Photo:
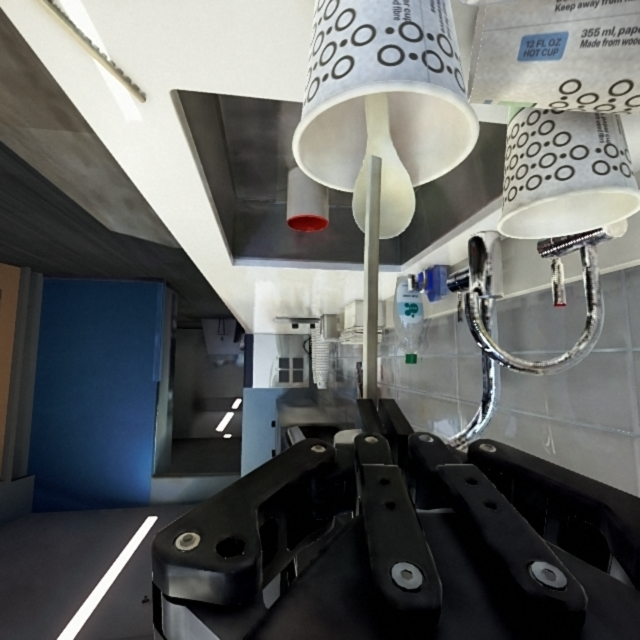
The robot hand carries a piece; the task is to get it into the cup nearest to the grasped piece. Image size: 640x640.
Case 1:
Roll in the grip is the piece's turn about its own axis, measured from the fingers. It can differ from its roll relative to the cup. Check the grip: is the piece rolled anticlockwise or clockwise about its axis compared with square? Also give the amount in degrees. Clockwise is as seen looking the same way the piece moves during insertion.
Unclear from this view: probably between 42 deg clockwise and 12 deg clockwise. I'd look again from closer, or from another side.

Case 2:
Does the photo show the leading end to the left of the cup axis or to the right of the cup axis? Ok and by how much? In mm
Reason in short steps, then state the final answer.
Leading end at [374, 157], cup at [381, 152]
Gap along the axis ≈ 2.3 mm
Pushed straight in, it lands at [374, 153]
Its miss has a component of 6.8 px to the left
Scale that way ≈ 2.03 px/mm
Offset = 6.8 / 2.03 = 3.3 mm
Answer: 3.3 mm left

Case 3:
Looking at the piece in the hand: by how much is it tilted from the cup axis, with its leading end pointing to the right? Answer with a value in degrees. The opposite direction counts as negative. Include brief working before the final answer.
Leading end at [374, 157]
50 mm back along its center line: [374, 255]
If it were straight, that would be at [376, 255]
The difference has a component of 1.9 px to the left
At about 2.08 px/mm, that's 1.9 / 2.08 = 0.9 mm
Its tail end leans asin(0.9 / 50) = 1° that way, so its leading end points to the right
Answer: 1

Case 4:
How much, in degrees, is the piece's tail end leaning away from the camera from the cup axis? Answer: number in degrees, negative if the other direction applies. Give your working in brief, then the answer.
If it were straight, the piece would be seen about 60° from end-on
It's seen about 60° from end-on
Its tail end leans 60 - 60 = 0°
Answer: 0
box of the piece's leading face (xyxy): [367, 154, 382, 161]
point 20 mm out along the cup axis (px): [382, 190]
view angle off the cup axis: 59 deg
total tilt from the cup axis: 1 deg
